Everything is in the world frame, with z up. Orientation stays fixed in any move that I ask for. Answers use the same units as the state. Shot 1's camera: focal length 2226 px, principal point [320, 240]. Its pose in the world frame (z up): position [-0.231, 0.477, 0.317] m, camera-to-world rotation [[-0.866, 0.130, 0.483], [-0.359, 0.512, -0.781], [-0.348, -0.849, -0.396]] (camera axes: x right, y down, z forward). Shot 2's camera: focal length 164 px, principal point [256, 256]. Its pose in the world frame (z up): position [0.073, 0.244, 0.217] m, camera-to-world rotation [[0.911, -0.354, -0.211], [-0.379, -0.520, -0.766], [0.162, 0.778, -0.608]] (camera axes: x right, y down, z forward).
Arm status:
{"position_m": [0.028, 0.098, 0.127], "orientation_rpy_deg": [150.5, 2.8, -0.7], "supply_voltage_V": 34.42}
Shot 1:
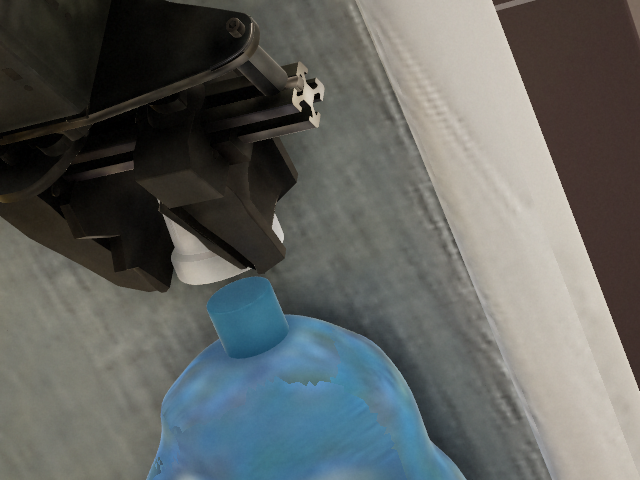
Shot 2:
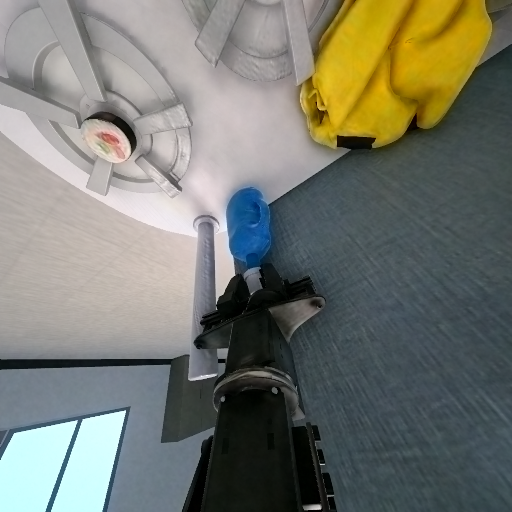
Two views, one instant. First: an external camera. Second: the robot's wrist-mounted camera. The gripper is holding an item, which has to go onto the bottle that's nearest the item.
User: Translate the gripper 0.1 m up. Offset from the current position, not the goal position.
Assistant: [0.000, 0.000, 0.100]
